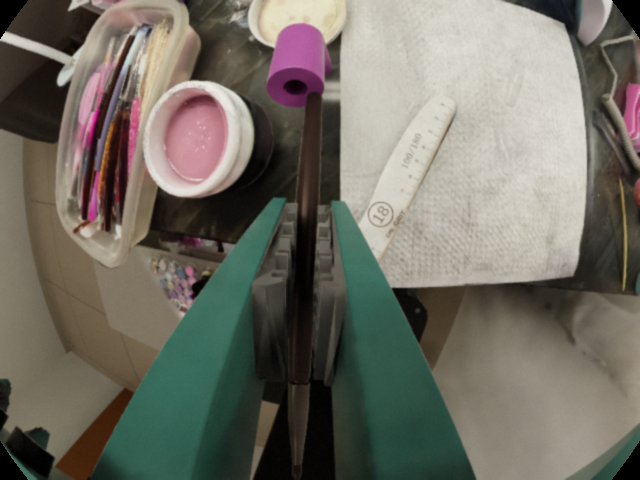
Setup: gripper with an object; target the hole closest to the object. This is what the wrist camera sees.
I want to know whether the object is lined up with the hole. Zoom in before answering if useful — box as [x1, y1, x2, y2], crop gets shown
[240, 40, 360, 160]
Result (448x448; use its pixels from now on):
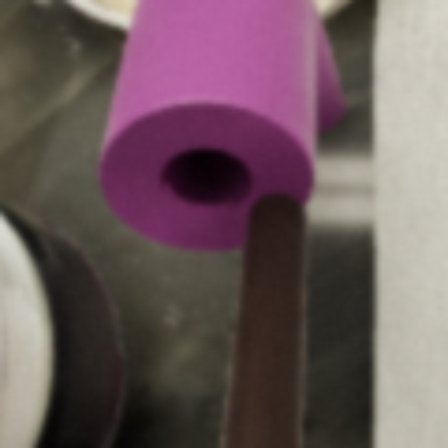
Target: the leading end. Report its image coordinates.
x=278, y=204
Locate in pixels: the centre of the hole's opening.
x=206, y=182
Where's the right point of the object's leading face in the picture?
x=306, y=207
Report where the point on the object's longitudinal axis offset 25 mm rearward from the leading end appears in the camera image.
x=264, y=395
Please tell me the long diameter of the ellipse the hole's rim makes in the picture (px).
94 px
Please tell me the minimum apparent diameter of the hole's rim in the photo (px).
65 px
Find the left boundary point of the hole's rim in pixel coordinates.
x=159, y=180
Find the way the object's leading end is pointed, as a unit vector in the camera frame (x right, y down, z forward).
[0.05, -0.99, 0.15]
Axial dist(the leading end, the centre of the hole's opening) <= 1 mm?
Yes
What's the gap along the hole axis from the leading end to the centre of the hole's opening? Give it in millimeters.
0.2 mm
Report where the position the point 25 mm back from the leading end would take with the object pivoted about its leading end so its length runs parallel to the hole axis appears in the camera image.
x=272, y=382
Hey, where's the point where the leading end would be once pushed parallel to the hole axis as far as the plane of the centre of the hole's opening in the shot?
x=278, y=203
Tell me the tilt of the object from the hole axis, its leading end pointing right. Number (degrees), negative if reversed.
1.5
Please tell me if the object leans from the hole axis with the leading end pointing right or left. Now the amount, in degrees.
Right, 1.5°
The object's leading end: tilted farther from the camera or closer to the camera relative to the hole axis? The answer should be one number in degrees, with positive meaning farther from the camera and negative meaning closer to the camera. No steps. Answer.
-5.6
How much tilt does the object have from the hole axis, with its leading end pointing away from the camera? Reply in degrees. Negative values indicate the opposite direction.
-5.6
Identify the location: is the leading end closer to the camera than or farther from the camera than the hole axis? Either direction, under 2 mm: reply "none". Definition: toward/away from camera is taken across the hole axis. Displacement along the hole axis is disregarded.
Farther
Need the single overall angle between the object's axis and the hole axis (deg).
5.8°
